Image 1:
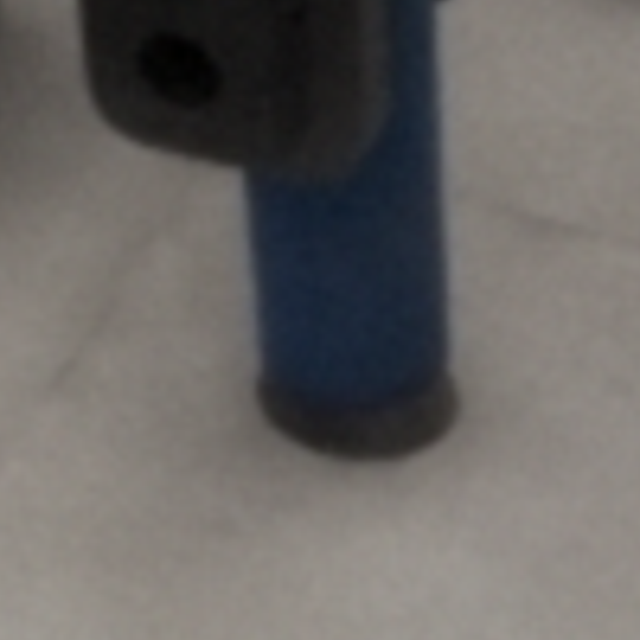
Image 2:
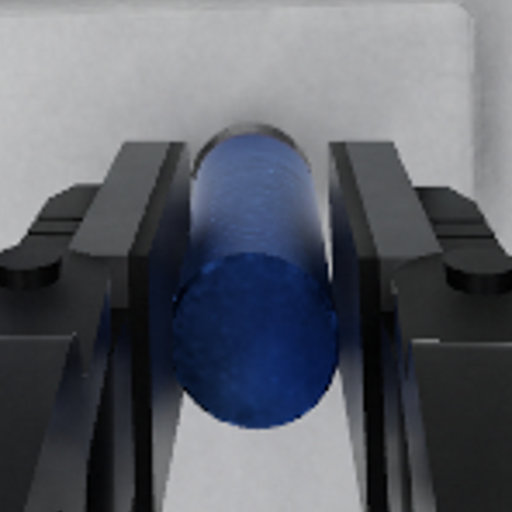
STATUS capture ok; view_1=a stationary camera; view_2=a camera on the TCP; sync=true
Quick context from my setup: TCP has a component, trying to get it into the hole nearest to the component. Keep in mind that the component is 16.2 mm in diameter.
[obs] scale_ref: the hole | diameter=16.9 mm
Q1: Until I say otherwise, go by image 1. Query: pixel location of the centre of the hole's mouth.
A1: (358, 393)

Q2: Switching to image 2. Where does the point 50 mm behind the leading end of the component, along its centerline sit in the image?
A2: (251, 338)

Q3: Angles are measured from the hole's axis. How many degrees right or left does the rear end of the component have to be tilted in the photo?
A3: 5° right.

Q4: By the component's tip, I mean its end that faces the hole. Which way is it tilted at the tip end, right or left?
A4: right

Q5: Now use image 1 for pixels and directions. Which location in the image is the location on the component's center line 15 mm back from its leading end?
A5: (346, 218)

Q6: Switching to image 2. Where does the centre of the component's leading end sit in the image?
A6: (255, 191)

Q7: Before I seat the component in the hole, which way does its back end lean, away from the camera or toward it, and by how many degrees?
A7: Toward the camera, by 7 degrees.

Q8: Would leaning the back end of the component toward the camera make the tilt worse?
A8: Yes

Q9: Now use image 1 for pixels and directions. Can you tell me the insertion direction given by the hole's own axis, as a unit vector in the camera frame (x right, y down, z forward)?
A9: [-0.01, 0.70, 0.71]

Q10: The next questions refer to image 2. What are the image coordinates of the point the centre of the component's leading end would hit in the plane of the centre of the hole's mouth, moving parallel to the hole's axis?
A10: (251, 181)

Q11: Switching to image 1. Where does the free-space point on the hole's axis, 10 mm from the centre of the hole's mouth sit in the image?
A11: (368, 299)

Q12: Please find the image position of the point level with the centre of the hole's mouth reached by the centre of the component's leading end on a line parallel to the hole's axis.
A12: (351, 390)

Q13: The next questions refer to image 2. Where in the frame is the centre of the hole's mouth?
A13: (250, 186)

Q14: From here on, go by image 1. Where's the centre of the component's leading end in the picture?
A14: (355, 354)

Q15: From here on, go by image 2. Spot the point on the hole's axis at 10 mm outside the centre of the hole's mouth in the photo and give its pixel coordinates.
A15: (260, 214)
